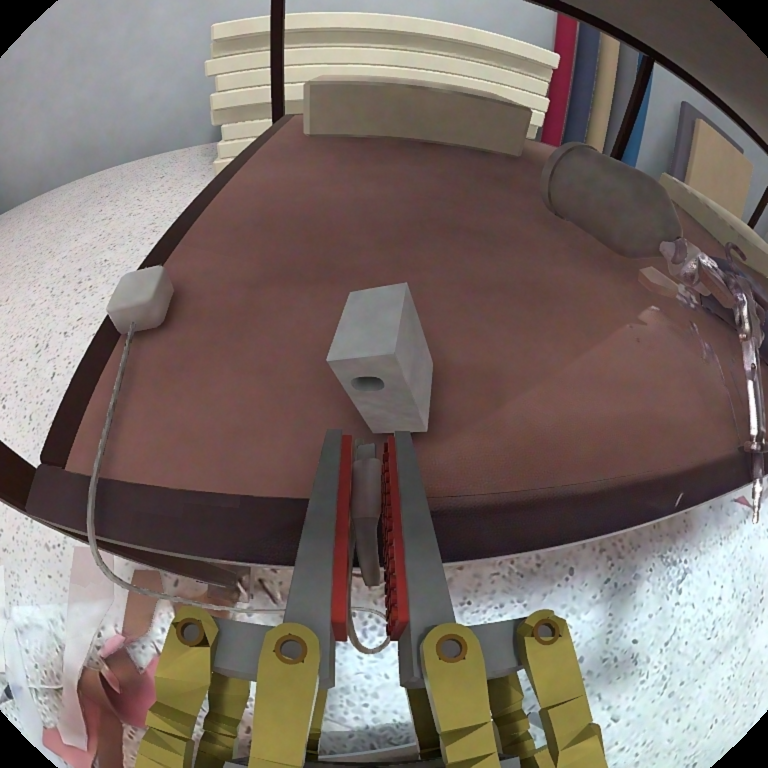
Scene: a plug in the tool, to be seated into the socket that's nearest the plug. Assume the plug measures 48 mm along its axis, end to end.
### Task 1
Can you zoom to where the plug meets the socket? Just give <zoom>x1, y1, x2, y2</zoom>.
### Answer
<zoom>240, 310, 490, 560</zoom>
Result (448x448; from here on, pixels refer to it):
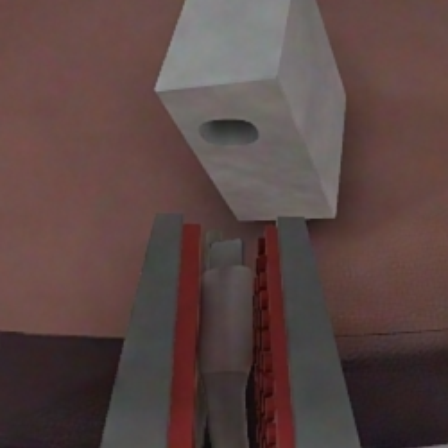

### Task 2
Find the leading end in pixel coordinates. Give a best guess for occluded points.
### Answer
(227, 241)

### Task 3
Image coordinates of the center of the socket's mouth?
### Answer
(228, 132)

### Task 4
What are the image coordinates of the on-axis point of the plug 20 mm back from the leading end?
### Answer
(227, 339)

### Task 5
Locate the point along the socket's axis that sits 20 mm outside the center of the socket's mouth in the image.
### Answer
(210, 214)

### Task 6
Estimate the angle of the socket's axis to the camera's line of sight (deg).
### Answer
54

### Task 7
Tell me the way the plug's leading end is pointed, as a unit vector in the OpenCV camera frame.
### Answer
[-0.03, -0.80, 0.60]

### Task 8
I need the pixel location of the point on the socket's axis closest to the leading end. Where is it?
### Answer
(206, 229)

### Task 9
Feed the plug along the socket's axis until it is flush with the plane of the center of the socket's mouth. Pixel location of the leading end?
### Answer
(246, 145)

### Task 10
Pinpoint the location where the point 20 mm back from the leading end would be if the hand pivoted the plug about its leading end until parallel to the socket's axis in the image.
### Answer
(207, 337)

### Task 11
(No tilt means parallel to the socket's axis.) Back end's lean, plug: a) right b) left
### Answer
a

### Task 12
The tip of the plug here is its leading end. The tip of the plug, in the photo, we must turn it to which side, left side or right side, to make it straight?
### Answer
right

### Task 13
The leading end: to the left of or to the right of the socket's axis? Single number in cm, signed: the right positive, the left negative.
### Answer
0.42

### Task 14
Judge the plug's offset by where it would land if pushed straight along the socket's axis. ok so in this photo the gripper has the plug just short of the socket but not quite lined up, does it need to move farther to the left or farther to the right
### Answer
farther to the left

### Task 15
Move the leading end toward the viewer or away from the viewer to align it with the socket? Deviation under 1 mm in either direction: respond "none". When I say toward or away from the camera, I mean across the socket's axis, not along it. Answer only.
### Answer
toward
